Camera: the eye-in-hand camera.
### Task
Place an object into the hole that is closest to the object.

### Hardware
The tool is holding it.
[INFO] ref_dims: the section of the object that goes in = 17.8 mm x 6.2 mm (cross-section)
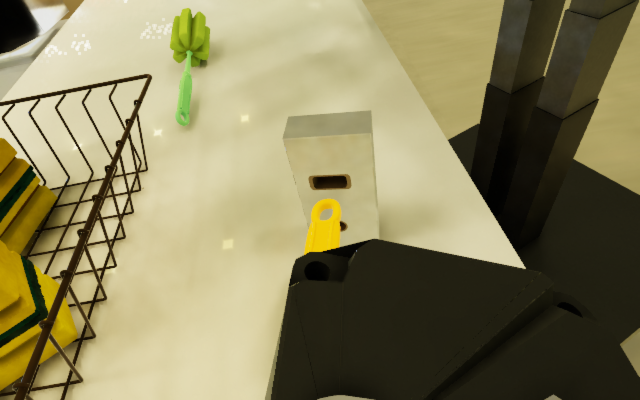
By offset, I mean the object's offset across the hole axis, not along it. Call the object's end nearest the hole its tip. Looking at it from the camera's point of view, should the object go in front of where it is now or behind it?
behind

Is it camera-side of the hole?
Yes.

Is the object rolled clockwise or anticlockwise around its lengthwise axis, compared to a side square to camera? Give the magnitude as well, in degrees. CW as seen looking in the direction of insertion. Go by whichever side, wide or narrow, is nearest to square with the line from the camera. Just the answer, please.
Anticlockwise, 17 deg

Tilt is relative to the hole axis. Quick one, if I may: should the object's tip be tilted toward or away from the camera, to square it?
Toward
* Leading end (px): (327, 201)
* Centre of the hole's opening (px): (329, 182)
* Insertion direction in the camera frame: [0.10, -0.74, 0.67]
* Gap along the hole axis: 21 mm
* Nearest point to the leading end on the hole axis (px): (327, 206)
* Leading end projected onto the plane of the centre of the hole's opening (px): (330, 177)
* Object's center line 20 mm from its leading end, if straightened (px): (324, 226)
